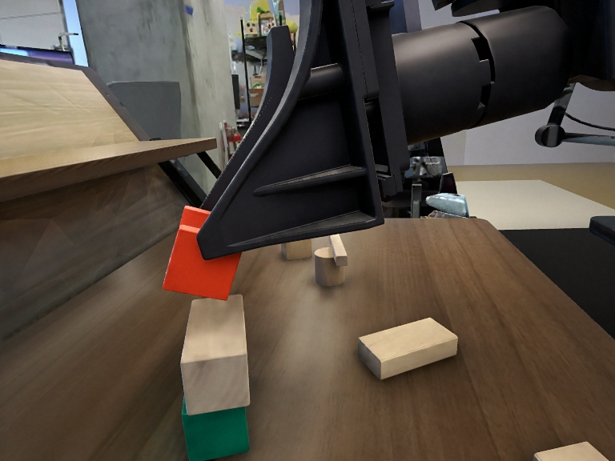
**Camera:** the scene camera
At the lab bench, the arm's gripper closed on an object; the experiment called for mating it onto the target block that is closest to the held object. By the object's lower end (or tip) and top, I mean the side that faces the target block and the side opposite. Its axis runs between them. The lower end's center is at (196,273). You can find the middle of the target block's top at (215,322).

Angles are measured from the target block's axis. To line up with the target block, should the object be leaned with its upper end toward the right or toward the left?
Its upper end should be leaned toward the left.
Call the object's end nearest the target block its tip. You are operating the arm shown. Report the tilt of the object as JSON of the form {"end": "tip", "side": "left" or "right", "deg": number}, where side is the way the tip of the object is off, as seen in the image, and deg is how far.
{"end": "tip", "side": "left", "deg": 21}
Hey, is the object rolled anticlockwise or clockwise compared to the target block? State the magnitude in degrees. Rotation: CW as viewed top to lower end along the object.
3° anticlockwise
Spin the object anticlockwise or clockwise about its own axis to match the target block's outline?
clockwise
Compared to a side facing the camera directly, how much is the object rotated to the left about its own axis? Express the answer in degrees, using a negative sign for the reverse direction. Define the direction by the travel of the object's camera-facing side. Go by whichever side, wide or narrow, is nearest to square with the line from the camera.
-4
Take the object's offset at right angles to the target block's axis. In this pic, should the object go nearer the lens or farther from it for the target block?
Nearer
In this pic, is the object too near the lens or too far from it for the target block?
Too far
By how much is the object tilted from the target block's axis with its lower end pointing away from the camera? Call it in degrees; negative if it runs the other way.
-1
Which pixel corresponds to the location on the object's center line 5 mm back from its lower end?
(198,264)
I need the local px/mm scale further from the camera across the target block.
1.0
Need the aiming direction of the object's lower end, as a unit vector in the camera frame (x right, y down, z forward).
[-0.29, 0.94, 0.16]
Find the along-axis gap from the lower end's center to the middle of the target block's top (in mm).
22.9
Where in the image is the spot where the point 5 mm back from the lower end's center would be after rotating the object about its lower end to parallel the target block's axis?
(195,264)
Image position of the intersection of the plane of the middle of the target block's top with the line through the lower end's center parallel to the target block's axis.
(201,312)
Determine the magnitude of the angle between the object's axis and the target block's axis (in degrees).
21
